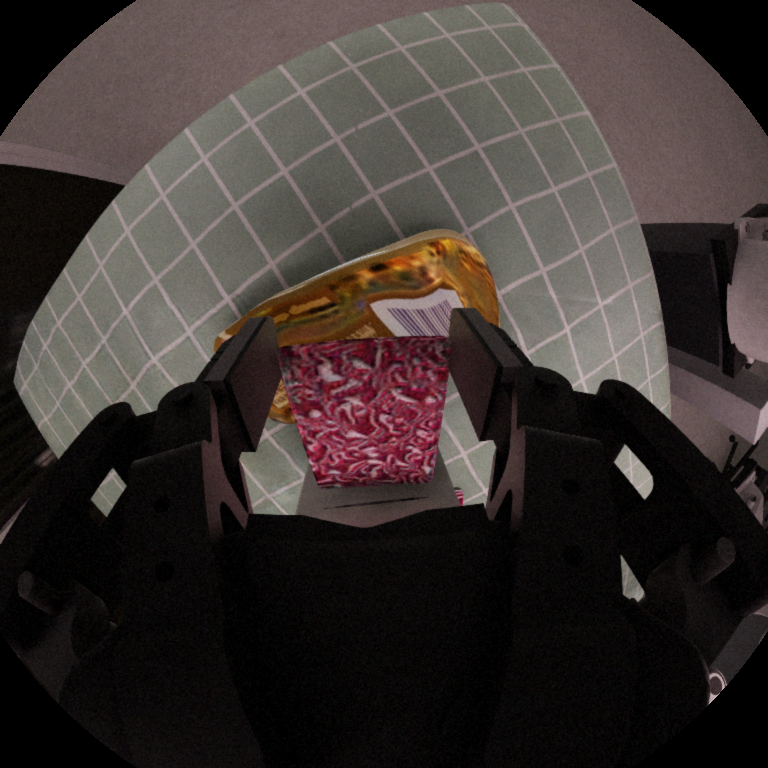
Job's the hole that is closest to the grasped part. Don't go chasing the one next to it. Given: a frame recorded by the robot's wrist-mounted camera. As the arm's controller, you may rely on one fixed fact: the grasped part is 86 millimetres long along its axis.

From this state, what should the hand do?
Swing the grasped part's back end 20.7° further from the camera, pivoting on its leading end. Then push it straight in.

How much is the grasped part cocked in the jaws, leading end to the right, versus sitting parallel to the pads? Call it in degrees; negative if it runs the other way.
1.3
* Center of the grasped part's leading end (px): (375, 486)
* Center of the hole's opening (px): (377, 502)
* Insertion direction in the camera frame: [0.11, 0.93, 0.36]
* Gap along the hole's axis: 0.0113 m
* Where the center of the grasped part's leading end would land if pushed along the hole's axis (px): (378, 502)
